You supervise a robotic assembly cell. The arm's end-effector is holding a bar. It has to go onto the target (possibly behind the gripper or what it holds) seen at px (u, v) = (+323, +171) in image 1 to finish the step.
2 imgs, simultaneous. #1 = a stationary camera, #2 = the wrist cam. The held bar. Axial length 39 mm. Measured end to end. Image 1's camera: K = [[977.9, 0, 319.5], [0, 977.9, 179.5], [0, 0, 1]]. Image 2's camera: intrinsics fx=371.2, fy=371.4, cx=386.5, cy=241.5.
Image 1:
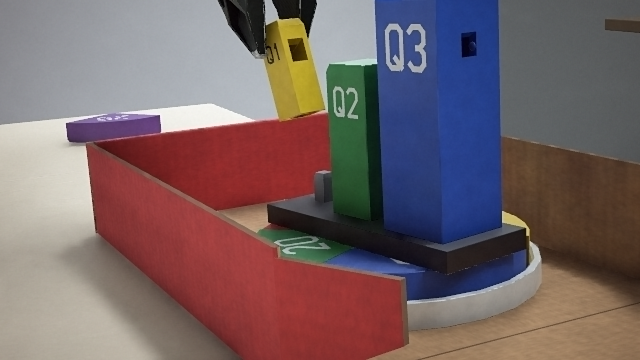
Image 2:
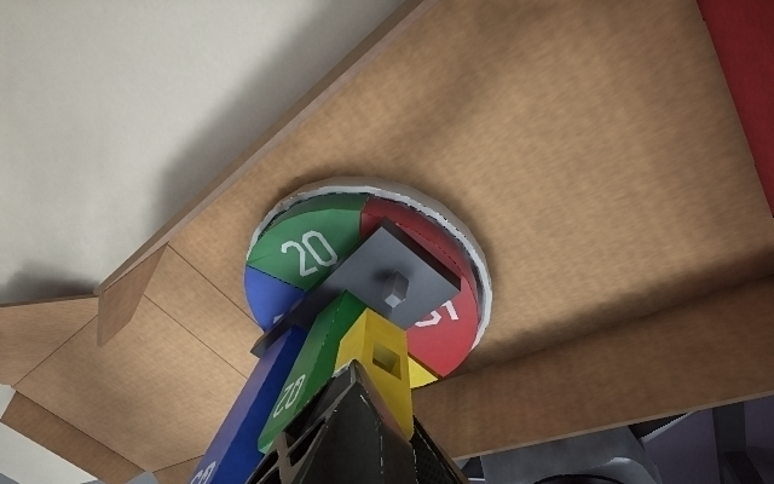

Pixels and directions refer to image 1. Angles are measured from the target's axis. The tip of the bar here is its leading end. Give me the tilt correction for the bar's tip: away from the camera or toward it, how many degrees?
Away from the camera, 13°

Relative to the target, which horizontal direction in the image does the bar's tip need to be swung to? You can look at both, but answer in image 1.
Left

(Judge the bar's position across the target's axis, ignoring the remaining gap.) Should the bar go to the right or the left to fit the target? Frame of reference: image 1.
It should go to the right.
